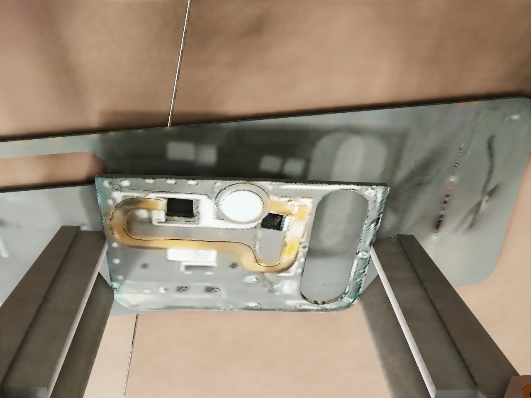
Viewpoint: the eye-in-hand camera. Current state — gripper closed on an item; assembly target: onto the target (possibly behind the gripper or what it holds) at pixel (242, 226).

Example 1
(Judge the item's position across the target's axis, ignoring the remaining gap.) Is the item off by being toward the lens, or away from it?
Toward the lens, 4.4 mm.

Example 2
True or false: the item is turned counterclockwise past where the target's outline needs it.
False

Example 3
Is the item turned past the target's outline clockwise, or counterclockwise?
clockwise

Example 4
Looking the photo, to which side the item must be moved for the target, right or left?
Right

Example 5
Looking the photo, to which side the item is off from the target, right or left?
Left

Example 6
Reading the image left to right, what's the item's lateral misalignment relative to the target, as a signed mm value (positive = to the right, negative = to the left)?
-0.6 mm
